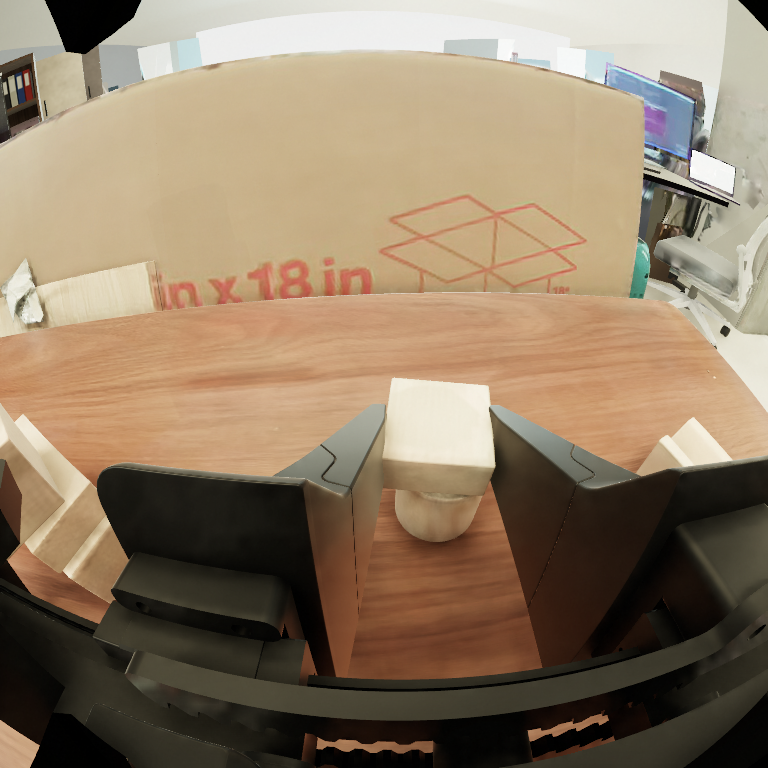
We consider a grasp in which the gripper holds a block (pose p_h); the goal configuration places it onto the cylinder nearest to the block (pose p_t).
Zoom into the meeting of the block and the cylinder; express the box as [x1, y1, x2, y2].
[310, 310, 550, 550]
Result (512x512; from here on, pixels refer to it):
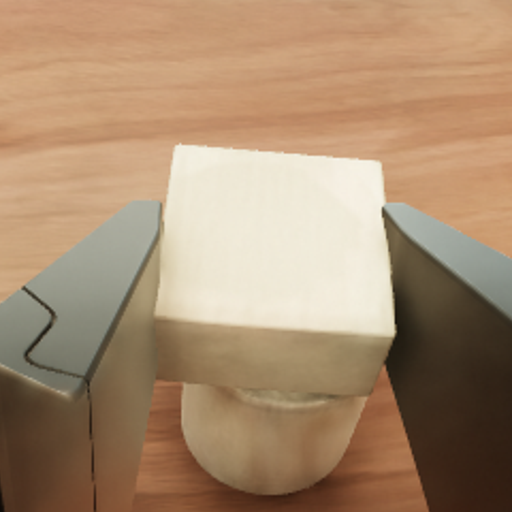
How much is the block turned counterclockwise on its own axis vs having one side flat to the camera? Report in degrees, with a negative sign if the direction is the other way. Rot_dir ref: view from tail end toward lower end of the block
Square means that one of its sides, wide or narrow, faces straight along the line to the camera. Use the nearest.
6
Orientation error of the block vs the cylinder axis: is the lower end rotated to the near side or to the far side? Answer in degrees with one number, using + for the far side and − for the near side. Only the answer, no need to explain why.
1
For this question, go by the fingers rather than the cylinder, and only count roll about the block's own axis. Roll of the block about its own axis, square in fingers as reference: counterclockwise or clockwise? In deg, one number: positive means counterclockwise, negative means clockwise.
-6
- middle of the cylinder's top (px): (289, 315)
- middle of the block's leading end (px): (265, 300)
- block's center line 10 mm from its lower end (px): (273, 255)
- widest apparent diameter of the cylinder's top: 205 px
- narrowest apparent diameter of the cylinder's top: 163 px
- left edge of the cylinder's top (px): (188, 296)
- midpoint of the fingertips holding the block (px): (258, 239)
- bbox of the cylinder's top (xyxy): [186, 239, 389, 404]
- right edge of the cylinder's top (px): (390, 334)
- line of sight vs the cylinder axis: 37°
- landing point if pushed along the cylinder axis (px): (264, 309)
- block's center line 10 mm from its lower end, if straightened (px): (274, 254)
